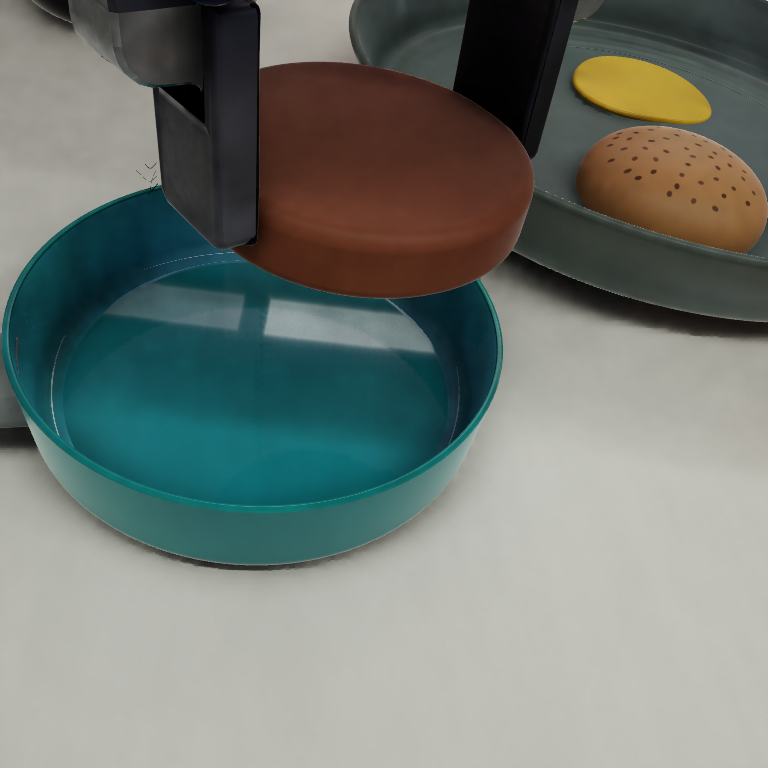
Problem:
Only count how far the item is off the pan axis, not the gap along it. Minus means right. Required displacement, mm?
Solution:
18 mm

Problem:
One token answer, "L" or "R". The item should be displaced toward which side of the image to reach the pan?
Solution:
L

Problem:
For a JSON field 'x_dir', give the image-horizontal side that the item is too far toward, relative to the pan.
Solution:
right

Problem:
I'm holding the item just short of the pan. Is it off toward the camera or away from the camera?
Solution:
It's off toward the camera.

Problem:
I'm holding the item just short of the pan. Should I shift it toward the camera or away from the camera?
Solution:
I should shift it away from the camera.
